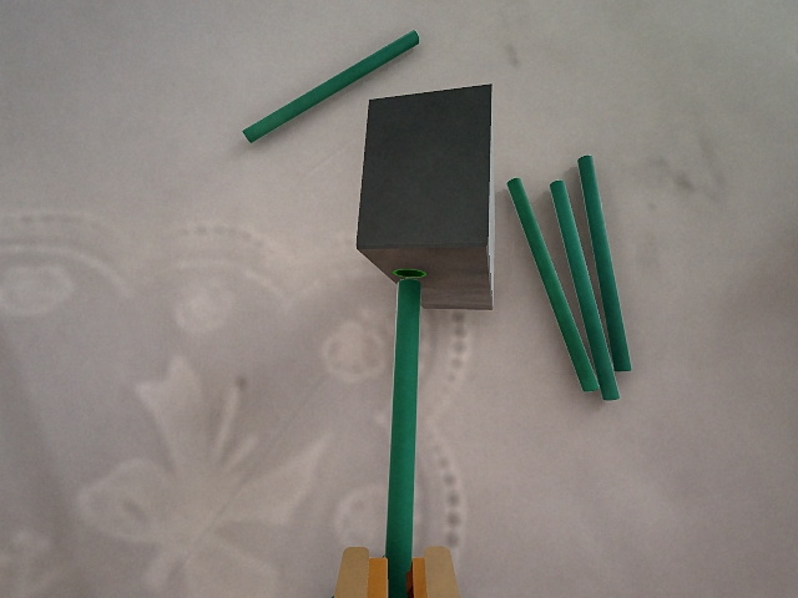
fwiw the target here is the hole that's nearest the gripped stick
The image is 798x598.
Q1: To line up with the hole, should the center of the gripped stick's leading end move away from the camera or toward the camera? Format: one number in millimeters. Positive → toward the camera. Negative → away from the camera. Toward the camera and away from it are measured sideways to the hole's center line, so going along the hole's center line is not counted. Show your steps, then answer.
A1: Leading end at (409, 281), hole at (409, 273)
Gap along the axis ≈ 1.9 mm
Pushed straight in, it lands at (409, 273)
Its miss has a component of 0.5 px toward the camera
Scale that way ≈ 1.15 px/mm
Offset = 0.5 / 1.15 = 0.4 mm
Answer: -0.4
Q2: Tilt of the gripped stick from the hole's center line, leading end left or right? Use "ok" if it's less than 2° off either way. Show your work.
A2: Leading end at (409, 281)
50 mm back along its center line: (399, 543)
If it were straight, that would be at (393, 536)
The difference has a component of 5.6 px right
At about 5.35 px/mm, that's 5.6 / 5.35 = 1.0 mm
Its tail end leans asin(1.0 / 50) = 1° that way, so its leading end points left
Answer: ok
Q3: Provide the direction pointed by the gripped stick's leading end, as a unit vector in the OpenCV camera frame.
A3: [0.04, -0.97, 0.23]
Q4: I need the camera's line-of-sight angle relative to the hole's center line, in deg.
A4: 76°
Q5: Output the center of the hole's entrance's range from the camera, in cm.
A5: 8.1 cm
